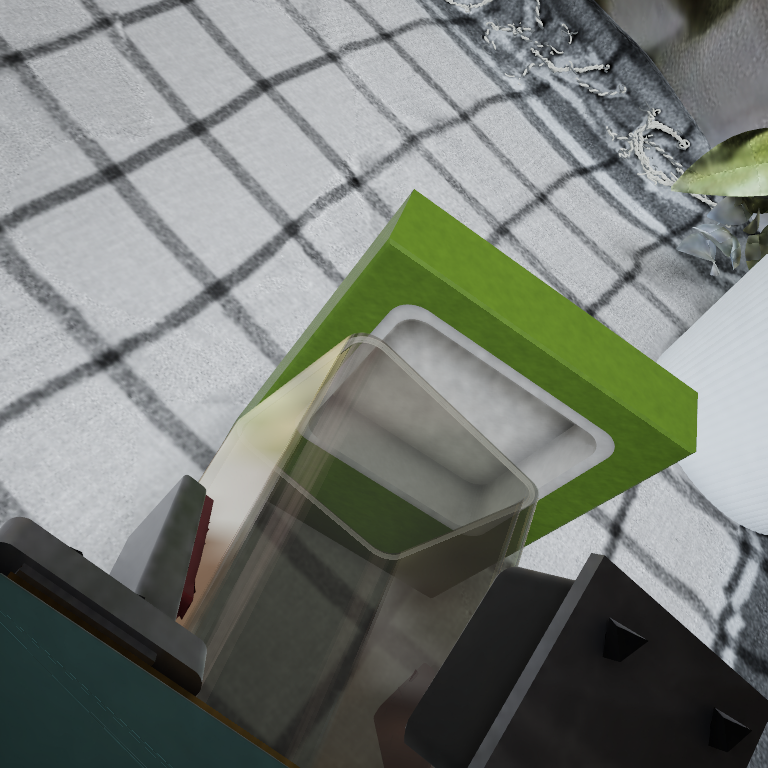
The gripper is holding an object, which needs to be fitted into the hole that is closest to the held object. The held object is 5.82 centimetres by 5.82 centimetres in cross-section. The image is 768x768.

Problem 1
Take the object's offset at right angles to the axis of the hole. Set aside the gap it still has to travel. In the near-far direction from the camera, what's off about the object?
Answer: It's too near the camera.
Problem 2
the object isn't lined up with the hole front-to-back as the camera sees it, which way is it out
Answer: forward, toward the camera
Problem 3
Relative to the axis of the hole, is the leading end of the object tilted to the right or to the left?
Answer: Right
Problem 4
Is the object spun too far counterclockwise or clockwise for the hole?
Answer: Clockwise
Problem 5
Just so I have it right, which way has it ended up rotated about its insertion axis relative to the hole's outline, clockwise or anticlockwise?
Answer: Clockwise
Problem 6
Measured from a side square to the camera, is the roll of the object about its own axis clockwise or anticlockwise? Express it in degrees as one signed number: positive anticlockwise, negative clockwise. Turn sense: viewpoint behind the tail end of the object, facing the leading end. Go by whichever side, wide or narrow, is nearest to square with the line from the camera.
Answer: -25
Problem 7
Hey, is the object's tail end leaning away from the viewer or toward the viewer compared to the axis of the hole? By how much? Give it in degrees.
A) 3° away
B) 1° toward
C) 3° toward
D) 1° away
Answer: C
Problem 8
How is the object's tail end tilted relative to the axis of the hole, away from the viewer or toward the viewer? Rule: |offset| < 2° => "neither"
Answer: Toward
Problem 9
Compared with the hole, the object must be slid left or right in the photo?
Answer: Right
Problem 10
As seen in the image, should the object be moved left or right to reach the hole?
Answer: Right
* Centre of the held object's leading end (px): [378, 460]
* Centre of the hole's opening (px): [442, 436]
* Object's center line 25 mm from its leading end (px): [340, 540]
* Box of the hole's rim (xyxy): [301, 310, 607, 532]
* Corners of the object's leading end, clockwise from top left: [226, 428], [366, 322], [550, 496], [388, 563]
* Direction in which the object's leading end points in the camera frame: [0.32, -0.63, 0.70]
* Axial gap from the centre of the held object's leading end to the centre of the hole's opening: 19.7 mm
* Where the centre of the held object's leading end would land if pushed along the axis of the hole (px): [401, 402]
